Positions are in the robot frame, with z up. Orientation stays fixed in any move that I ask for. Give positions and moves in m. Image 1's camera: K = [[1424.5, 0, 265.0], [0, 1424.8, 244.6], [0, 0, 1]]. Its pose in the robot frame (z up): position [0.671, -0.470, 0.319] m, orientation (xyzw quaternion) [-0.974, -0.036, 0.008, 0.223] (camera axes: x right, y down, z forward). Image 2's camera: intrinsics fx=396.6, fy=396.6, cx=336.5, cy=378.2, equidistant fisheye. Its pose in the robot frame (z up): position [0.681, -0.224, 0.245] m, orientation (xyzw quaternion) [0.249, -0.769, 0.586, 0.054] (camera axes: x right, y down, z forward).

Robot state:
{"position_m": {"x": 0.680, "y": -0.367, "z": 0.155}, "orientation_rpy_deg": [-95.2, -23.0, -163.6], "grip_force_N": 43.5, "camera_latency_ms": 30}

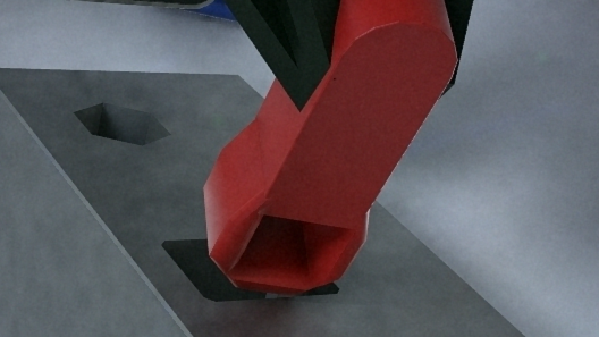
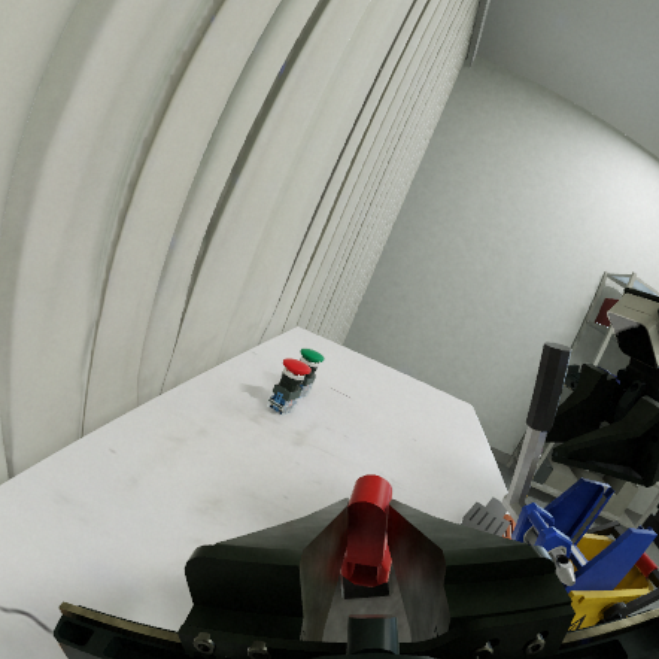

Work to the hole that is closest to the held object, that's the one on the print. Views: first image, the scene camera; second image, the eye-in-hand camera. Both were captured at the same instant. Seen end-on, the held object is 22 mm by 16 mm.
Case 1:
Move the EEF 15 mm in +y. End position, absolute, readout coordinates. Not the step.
{"x": 0.680, "y": -0.352, "z": 0.155}
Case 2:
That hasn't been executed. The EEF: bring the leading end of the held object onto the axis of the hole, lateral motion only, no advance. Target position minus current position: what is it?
{"x": -0.001, "y": 0.002, "z": -0.001}
